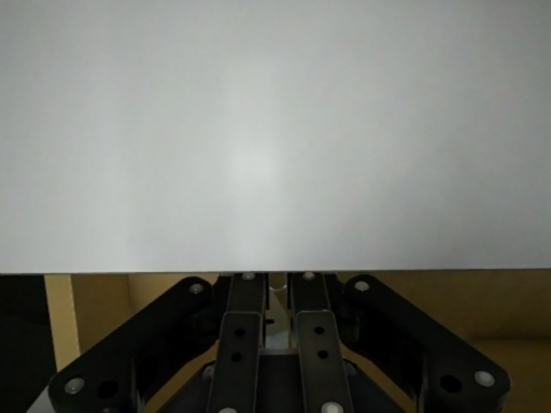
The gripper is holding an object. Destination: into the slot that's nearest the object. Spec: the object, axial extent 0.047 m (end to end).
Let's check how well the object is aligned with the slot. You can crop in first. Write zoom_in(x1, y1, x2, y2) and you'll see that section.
zoom_in(220, 240, 330, 350)
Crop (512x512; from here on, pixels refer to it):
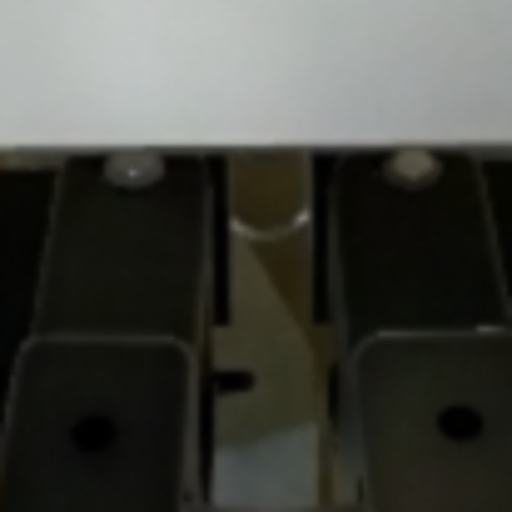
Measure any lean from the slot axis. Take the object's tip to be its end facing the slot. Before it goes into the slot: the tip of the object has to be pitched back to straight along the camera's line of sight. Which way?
Toward the lens
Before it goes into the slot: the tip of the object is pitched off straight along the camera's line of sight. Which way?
Away from the lens
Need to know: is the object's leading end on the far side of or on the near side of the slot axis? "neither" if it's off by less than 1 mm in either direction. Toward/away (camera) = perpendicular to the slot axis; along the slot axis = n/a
Near side
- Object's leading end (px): [267, 241]
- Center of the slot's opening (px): [181, 382]
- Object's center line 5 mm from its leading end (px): [268, 198]
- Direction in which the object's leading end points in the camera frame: [0.00, 0.93, 0.38]
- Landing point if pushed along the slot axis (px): [267, 433]
